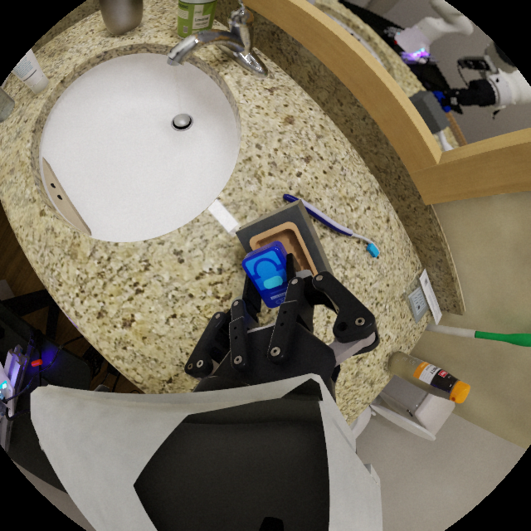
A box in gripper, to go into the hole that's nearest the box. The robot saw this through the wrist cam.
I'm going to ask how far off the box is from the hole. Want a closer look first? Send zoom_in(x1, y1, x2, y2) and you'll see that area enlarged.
zoom_in(210, 200, 320, 310)
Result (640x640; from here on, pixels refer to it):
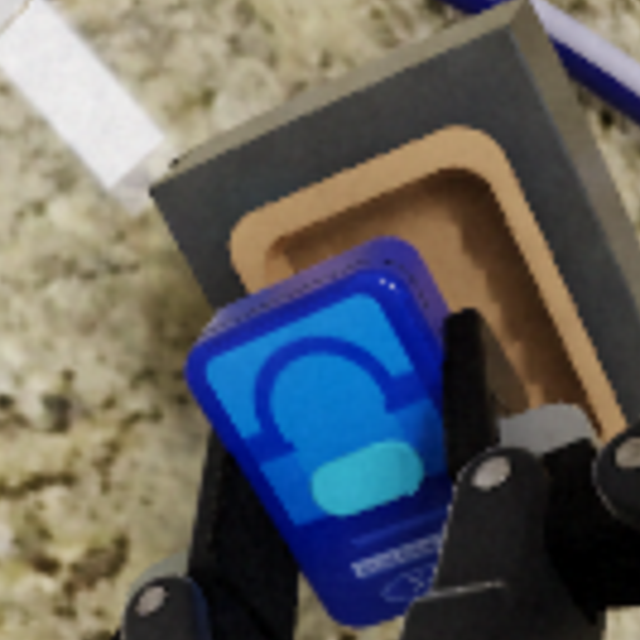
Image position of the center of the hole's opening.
(436, 357)
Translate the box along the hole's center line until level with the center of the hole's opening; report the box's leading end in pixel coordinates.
(399, 370)
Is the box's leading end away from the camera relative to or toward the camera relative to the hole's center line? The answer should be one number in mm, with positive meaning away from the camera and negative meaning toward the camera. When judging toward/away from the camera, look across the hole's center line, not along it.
+5.2
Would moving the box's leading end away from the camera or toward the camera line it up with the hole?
Toward
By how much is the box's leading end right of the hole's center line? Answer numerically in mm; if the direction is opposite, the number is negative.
-5.1
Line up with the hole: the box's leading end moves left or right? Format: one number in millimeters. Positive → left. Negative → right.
-5.1
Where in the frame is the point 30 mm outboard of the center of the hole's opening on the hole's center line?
(404, 439)
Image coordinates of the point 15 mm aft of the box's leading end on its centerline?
(366, 457)
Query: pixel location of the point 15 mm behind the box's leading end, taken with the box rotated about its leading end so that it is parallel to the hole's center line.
(361, 458)
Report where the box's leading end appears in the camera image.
(380, 414)
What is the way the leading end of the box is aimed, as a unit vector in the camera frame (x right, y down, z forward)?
[0.19, -0.43, 0.88]
